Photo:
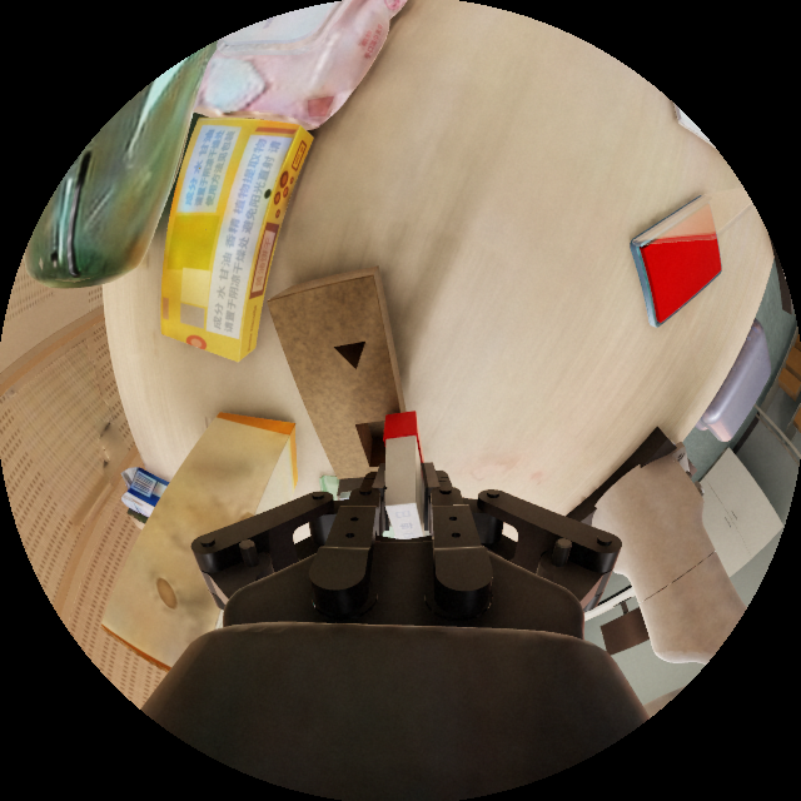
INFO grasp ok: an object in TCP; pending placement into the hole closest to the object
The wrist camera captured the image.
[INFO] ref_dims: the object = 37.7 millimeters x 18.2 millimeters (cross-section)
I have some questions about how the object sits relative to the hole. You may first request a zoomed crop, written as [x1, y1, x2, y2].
[320, 370, 540, 590]
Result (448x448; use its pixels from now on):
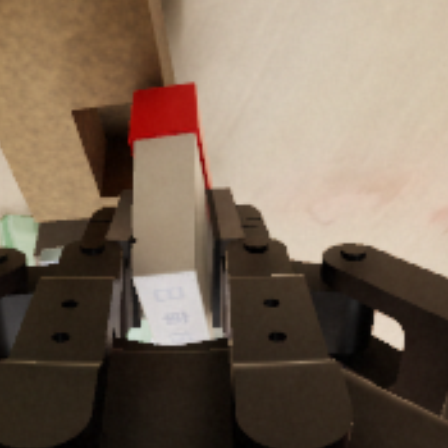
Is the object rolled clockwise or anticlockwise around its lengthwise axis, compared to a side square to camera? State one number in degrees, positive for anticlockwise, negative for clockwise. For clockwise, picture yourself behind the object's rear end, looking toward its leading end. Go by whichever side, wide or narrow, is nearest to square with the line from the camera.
8.8
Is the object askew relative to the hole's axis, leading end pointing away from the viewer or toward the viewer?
Away
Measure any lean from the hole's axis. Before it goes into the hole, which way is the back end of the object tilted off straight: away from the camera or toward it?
The back end is tilted 4.1° toward the camera.
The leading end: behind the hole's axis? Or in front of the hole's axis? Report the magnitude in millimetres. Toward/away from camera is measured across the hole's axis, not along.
11.1 mm in front
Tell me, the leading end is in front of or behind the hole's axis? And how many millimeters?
11.1 mm in front
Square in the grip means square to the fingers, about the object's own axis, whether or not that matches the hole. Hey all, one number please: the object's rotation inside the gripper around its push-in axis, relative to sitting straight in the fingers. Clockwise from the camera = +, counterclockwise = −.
-7.9°
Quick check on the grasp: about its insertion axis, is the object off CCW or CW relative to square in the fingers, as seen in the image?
CCW
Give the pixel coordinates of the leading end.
[174, 137]
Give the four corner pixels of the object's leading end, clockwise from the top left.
[132, 90], [195, 81], [212, 179], [156, 186]
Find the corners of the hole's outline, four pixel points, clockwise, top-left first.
[70, 110], [136, 101], [158, 192], [100, 198]
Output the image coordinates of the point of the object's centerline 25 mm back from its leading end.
[175, 195]
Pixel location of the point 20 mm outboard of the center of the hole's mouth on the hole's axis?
[113, 200]
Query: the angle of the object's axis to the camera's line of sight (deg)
37.8
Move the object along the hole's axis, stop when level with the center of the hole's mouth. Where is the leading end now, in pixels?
[174, 129]
